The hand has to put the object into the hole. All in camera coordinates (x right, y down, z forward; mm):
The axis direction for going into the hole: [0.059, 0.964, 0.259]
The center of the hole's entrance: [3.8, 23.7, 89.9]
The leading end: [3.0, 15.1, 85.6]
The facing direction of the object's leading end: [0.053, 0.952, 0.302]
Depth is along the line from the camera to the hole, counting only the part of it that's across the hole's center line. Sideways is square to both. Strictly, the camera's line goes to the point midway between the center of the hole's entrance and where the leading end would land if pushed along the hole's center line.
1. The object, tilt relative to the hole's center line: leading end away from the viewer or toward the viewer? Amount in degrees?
away, 3 degrees

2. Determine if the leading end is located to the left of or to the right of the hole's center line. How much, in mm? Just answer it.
0 mm

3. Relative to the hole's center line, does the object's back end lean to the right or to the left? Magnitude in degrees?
0 degrees

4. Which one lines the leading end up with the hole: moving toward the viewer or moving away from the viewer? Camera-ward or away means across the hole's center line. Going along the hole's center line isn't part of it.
away
